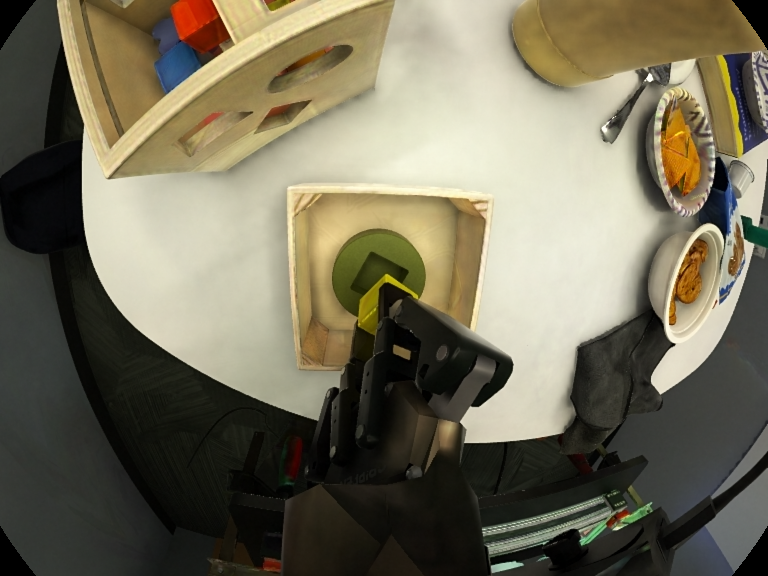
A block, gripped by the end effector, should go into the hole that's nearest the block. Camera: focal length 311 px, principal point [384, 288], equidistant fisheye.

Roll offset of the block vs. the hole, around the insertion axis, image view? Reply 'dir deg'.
cw 10.0

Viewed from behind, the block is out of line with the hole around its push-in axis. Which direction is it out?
Clockwise

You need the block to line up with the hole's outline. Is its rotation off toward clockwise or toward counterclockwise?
It's off toward clockwise.

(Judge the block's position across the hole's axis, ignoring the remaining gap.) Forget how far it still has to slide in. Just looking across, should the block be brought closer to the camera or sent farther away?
closer

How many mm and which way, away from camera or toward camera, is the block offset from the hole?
6 mm away from the camera.

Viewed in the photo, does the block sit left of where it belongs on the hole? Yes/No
No

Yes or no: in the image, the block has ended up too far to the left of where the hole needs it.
No

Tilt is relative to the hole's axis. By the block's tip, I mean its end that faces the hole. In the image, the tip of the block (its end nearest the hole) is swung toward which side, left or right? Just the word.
right

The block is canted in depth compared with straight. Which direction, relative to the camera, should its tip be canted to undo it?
Away from the camera
